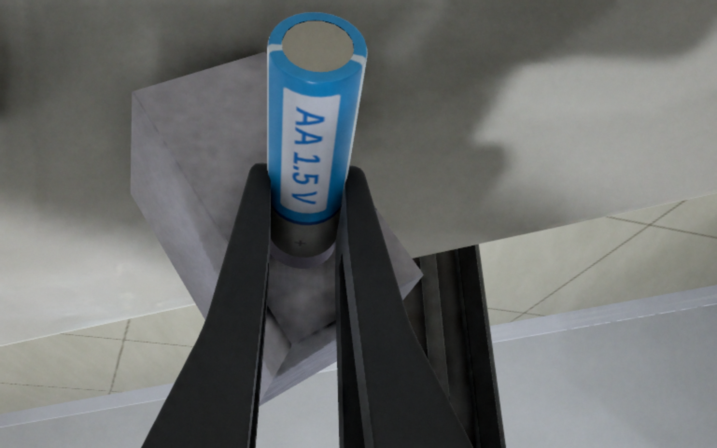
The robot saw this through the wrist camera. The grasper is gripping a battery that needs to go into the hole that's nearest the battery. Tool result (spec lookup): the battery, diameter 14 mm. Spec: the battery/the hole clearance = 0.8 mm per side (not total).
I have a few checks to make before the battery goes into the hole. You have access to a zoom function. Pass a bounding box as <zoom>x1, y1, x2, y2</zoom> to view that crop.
<zoom>130, 10, 450, 330</zoom>
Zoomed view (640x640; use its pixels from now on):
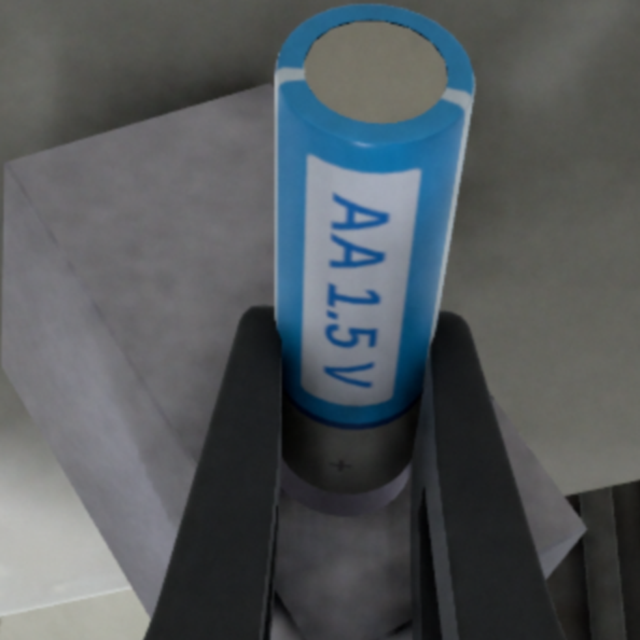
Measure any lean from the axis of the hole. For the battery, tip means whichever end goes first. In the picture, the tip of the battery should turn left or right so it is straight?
left
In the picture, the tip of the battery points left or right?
right
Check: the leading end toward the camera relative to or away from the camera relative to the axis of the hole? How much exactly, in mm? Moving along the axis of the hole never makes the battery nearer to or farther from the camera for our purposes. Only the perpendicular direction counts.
1.9 mm toward
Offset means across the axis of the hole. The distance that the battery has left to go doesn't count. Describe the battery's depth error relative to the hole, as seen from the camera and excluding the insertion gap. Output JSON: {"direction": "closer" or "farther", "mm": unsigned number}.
{"direction": "closer", "mm": 1.9}
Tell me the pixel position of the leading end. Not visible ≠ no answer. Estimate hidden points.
(346, 441)
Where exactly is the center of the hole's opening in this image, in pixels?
(338, 448)
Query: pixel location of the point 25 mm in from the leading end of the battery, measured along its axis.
(358, 288)
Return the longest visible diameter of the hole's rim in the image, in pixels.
152
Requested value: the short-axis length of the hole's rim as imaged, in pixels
129
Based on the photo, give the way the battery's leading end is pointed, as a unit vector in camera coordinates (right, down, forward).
[-0.11, 0.53, 0.84]
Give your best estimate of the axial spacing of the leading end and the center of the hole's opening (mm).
4.9
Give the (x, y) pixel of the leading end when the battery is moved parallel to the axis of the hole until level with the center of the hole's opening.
(336, 464)
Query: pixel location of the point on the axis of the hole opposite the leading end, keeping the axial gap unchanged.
(348, 425)
